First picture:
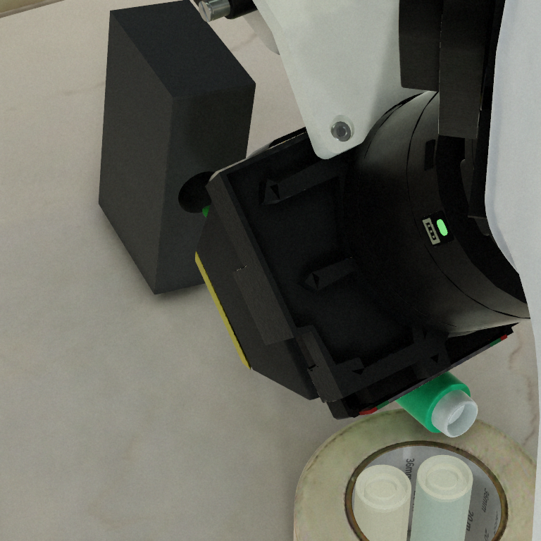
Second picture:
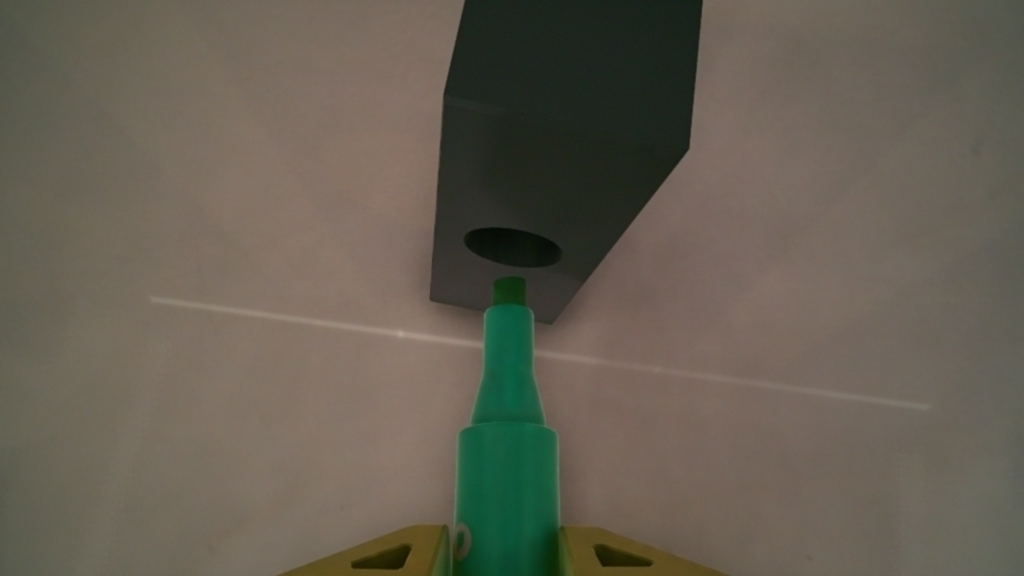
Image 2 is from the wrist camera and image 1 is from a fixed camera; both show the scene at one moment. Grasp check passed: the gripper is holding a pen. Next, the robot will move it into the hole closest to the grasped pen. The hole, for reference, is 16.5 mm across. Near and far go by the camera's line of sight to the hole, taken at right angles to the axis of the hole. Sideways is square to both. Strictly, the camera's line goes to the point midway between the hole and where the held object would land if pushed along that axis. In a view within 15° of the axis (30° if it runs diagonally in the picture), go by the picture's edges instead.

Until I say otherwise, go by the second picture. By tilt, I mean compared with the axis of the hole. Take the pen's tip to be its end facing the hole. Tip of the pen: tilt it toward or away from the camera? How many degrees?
Toward, 7°

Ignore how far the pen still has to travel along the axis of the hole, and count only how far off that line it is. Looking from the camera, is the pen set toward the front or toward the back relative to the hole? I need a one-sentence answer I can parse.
It is set toward the back.

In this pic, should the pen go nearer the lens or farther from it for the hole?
Nearer

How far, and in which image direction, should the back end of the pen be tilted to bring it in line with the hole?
8° to the left
